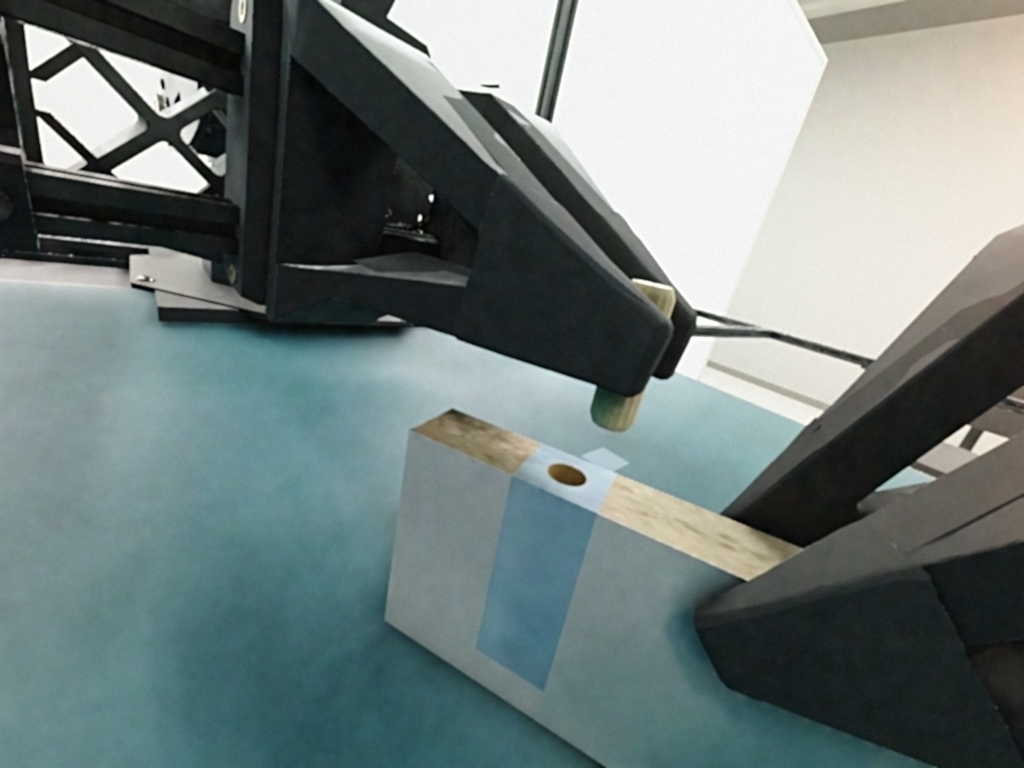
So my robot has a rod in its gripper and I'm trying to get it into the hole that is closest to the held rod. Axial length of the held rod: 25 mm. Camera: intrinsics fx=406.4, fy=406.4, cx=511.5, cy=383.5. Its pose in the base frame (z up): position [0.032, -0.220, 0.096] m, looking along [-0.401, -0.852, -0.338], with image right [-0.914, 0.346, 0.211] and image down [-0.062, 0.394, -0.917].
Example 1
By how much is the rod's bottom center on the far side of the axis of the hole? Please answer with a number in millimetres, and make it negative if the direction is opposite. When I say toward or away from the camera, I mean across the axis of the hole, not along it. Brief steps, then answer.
Bottom at (609, 423), hole at (567, 474)
Gap along the axis ≈ 13.7 mm
Pushed straight in, it lands at (588, 487)
Its miss has a component of 5.0 px nearer to the camera
Scale that way ≈ 2.65 px/mm
Offset = 5.0 / 2.65 = 1.9 mm
Final answer: -1.9

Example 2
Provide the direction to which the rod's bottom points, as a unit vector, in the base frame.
[-0.01, 0.01, -1.00]

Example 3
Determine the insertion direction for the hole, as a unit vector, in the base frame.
[0.00, 0.00, -1.00]

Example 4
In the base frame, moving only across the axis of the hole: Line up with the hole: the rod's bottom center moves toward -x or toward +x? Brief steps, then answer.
Move to the right ≈ -4.5 mm, along [-0.78, 0.63, 0.00]
Move further from the camera ≈ 1.9 mm, along [-0.63, -0.78, 0.00]
x: -4.5 × -0.78 + 1.9 × -0.63 = 2.3 mm
Final answer: +x

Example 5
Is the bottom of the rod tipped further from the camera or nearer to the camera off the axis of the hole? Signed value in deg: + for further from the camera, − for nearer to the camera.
0

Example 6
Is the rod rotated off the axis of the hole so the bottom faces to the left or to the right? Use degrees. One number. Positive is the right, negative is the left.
1

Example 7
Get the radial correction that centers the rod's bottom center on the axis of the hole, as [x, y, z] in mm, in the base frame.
[2.3, -4.3, 0.0]
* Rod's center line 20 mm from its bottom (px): (643, 313)
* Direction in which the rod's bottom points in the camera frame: [-0.20, 0.92, 0.33]
